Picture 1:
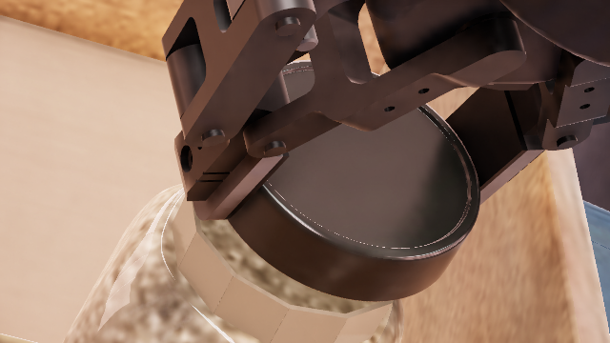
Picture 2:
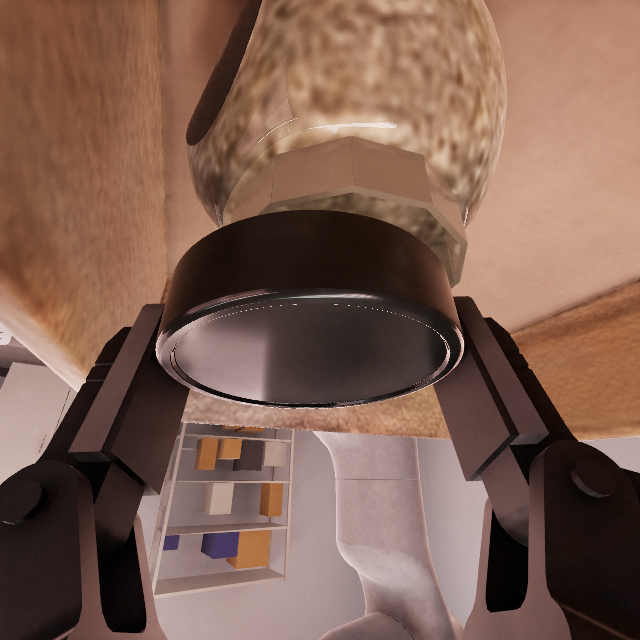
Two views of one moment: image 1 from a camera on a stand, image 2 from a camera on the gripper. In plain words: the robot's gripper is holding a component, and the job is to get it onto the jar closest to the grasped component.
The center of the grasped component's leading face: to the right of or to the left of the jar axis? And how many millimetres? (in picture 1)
Right, 3.8 mm
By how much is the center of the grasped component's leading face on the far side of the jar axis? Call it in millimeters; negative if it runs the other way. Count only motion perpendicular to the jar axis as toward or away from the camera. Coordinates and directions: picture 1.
7.7
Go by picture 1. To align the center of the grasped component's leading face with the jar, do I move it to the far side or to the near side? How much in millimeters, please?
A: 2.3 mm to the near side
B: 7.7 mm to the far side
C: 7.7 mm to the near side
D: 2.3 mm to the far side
C
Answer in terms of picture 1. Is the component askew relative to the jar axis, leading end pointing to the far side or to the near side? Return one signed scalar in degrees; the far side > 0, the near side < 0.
4
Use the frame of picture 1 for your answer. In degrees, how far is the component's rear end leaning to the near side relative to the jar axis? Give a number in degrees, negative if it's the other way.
4
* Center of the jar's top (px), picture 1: (300, 228)
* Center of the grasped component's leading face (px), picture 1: (334, 199)
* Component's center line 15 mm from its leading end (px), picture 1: (357, 158)
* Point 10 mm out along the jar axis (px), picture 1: (316, 199)
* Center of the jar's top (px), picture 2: (343, 281)
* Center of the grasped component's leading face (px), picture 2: (311, 310)
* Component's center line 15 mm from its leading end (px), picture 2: (312, 366)
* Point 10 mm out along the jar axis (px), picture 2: (344, 316)
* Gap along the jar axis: 7.0 mm
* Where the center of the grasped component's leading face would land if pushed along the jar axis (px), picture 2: (312, 287)
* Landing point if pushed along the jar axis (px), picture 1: (323, 218)
